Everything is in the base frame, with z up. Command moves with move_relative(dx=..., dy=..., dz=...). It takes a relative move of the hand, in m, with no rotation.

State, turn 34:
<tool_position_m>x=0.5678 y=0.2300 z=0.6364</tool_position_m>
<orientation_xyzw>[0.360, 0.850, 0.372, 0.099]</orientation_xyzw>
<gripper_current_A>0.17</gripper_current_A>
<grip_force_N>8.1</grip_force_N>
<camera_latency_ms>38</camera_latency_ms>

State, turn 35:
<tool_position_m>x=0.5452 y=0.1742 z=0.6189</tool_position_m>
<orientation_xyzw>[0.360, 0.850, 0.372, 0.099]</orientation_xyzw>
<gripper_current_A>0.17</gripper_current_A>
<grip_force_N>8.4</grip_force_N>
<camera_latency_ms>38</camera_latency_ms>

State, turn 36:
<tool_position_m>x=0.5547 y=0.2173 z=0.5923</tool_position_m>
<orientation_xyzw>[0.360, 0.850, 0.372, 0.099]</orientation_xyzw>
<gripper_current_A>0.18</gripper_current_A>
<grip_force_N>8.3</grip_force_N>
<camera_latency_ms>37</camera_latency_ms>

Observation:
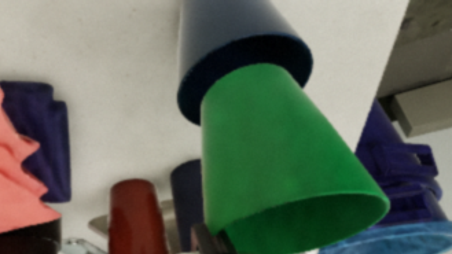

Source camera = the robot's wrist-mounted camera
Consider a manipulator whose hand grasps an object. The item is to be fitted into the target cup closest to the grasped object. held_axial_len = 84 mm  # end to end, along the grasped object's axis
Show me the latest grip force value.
8.3 N
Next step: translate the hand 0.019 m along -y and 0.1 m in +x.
move_relative(dx=0.1000, dy=-0.0190, dz=0.0000)
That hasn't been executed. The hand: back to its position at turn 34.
move_relative(dx=0.0131, dy=0.0127, dz=0.0441)
